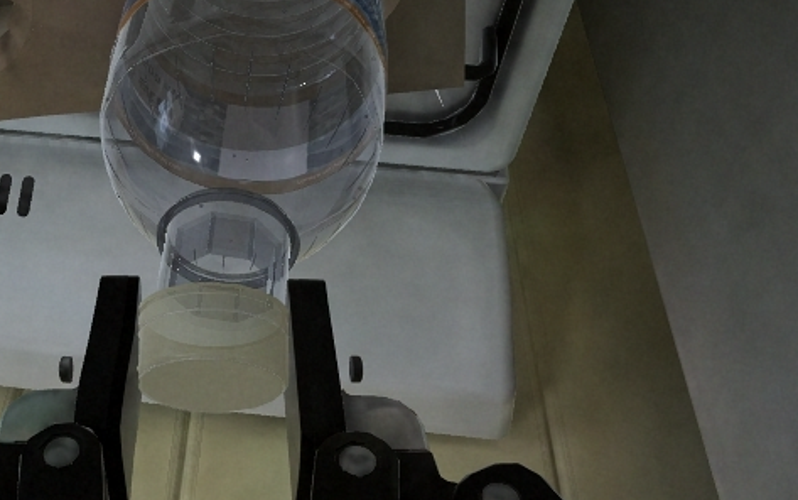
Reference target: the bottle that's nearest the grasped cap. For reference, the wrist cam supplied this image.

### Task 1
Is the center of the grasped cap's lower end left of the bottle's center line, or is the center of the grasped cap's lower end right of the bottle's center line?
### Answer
Left
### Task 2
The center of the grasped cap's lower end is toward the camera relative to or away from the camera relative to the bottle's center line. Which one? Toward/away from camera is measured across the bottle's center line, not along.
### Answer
Toward
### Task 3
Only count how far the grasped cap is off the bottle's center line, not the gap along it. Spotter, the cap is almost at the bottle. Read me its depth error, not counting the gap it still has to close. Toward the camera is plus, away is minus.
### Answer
+4.3 mm
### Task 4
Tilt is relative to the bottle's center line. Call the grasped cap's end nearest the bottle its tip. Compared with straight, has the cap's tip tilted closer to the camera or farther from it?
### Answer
Closer to the camera.
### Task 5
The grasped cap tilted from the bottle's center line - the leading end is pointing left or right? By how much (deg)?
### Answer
Left, 5°
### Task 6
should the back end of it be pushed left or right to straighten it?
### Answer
left
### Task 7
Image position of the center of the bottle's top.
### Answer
(222, 287)
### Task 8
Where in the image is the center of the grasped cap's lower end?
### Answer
(212, 318)
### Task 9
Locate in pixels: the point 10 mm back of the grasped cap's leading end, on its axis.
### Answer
(211, 370)
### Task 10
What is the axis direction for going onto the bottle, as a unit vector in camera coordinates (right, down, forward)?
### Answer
[0.12, -0.74, 0.66]
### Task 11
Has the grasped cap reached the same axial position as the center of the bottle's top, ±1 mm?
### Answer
No
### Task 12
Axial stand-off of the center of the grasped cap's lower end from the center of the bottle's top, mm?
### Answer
10.8 mm
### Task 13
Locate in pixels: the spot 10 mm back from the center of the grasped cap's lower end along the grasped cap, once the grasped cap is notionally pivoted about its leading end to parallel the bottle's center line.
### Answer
(207, 364)
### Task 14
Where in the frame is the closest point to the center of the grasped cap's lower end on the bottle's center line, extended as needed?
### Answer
(217, 332)
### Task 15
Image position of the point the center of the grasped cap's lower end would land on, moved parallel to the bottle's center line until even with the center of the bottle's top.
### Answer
(218, 272)
